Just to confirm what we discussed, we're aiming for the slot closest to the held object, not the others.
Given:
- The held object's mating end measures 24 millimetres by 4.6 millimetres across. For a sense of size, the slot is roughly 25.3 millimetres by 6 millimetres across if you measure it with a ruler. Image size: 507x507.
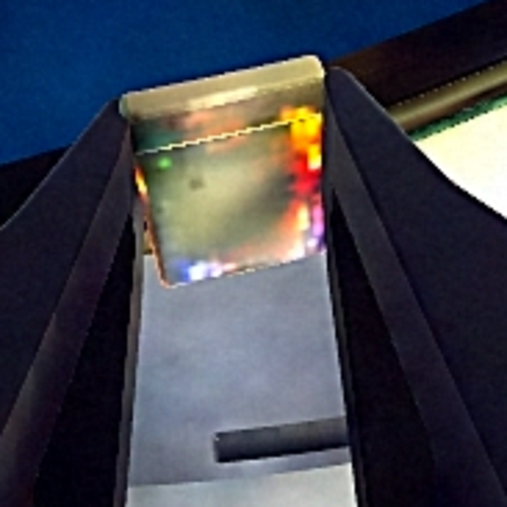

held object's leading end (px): (246, 261)
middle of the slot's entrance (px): (305, 437)
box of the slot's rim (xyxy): [211, 407, 401, 464]
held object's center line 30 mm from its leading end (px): (224, 105)
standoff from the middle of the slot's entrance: 21 mm
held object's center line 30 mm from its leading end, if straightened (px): (220, 76)
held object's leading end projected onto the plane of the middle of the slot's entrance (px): (260, 364)
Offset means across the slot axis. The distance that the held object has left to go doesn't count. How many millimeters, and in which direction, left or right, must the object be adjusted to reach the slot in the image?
5 mm, right
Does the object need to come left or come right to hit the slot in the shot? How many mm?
Right, 5 mm
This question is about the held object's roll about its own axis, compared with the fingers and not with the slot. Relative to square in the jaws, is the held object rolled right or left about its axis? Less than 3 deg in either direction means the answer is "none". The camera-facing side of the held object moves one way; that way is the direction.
right
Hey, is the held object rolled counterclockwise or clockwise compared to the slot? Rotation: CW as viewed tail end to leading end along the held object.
counterclockwise
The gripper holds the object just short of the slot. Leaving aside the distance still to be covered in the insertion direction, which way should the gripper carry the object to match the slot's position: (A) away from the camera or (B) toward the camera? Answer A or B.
B
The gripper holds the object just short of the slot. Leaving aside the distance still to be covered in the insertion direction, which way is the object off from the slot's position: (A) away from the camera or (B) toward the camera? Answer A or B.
A
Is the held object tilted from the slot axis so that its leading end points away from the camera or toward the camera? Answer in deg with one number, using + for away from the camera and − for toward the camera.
12
